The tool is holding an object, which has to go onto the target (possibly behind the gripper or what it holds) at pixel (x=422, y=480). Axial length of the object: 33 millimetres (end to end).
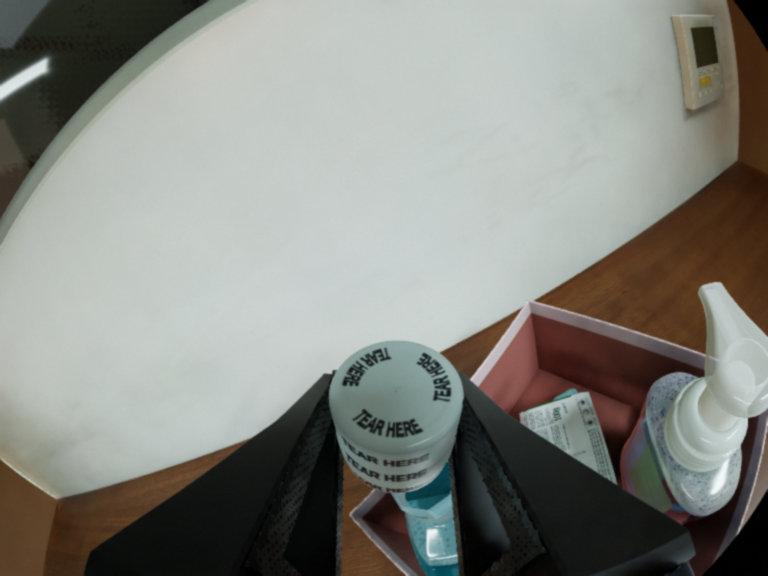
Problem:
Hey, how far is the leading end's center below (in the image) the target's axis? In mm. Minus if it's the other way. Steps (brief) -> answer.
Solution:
Leading end at (396, 445), target at (422, 480)
Gap along the axis ≈ 24.7 mm
Pushed straight on, it lands at (422, 469)
Its miss has a component of 10.4 px up in the image
Scale that way ≈ 2.51 px/mm
Offset = 10.4 / 2.51 = 4.1 mm
Answer: -4.1

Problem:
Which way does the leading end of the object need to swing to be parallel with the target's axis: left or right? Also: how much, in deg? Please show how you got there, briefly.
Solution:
Leading end at (396, 445)
30 mm back along its center line: (396, 394)
If it were straight, that would be at (349, 397)
The difference has a component of 44.5 px right
At about 3.97 px/mm, that's 44.5 / 3.97 = 11.2 mm
Its rear end leans asin(11.2 / 30) = 22° that way, so its leading end points left
Answer: right, 22°

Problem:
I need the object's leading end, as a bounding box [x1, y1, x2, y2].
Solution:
[345, 402, 449, 494]

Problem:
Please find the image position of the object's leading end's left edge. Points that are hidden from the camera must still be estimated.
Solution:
(344, 445)

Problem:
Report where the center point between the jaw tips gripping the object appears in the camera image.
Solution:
(394, 385)

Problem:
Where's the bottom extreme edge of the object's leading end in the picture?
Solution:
(397, 494)

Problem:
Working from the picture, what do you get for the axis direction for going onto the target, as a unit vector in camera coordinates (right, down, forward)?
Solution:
[0.41, 0.72, 0.57]

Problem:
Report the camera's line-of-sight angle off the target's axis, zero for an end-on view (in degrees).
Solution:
25°

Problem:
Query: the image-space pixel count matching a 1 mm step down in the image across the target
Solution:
2.5

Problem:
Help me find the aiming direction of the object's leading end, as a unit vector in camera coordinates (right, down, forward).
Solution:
[0.04, 0.77, 0.63]

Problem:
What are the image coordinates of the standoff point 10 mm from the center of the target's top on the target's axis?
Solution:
(413, 472)
